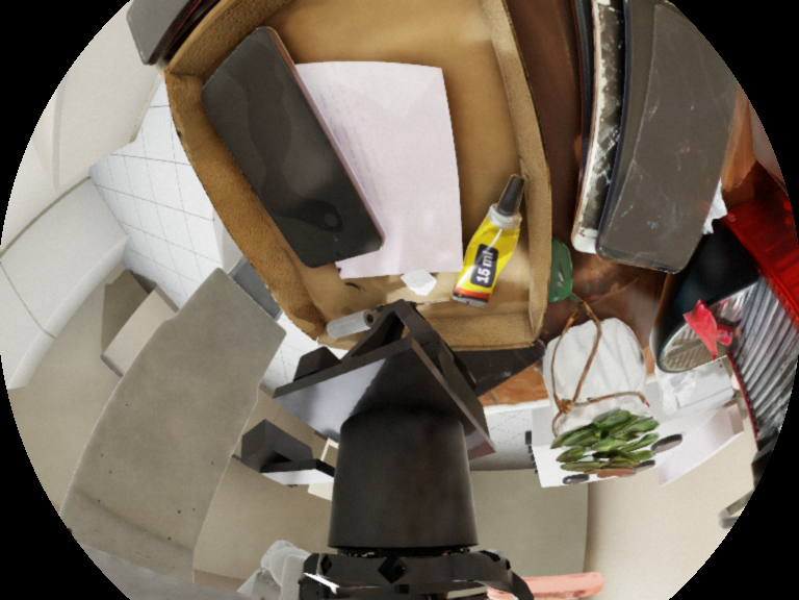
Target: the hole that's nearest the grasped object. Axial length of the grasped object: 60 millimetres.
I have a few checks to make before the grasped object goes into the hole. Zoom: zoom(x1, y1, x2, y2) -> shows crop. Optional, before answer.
zoom(320, 240, 430, 350)
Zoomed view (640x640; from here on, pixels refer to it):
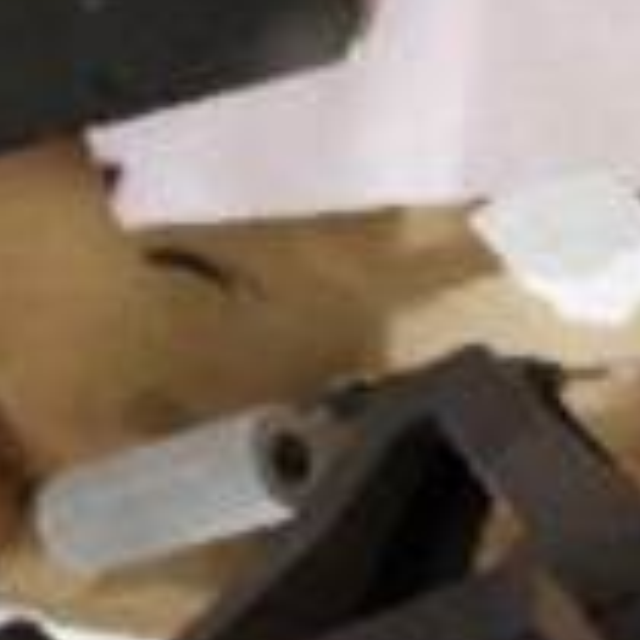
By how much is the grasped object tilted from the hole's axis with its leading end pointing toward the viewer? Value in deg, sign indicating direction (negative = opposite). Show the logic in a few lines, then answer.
If it were straight, the grasped object would be seen about 54° from end-on
It's seen about 49° from end-on
Its rear end leans 54 - 49 = 5° toward the viewer, so its leading end points away from the viewer
=> -5
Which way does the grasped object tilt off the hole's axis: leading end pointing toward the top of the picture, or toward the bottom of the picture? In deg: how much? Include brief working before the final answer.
Leading end at (341, 403)
30 mm back along its center line: (530, 378)
If it were straight, that would be at (533, 340)
The difference has a component of 34.7 px toward the bottom of the picture
At about 8.27 px/mm, that's 34.7 / 8.27 = 4.2 mm
Its rear end leans asin(4.2 / 30) = 8° that way, so its leading end points toward the top of the picture
=> 8° up
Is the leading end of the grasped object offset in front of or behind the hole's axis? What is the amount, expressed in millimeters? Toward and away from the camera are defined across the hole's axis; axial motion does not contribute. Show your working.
Leading end at (341, 403), hole at (290, 457)
Gap along the axis ≈ 4.8 mm
Pushed straight in, it lands at (313, 412)
Its miss has a component of 35.8 px away from the viewer
Scale that way ≈ 4.69 px/mm
Offset = 35.8 / 4.69 = 7.6 mm
=> 7.6 mm behind
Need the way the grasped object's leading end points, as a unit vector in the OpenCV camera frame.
[-0.79, 0.12, 0.60]
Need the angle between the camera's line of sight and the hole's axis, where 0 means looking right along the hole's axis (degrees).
52
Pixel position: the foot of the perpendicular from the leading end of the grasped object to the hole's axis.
(319, 448)
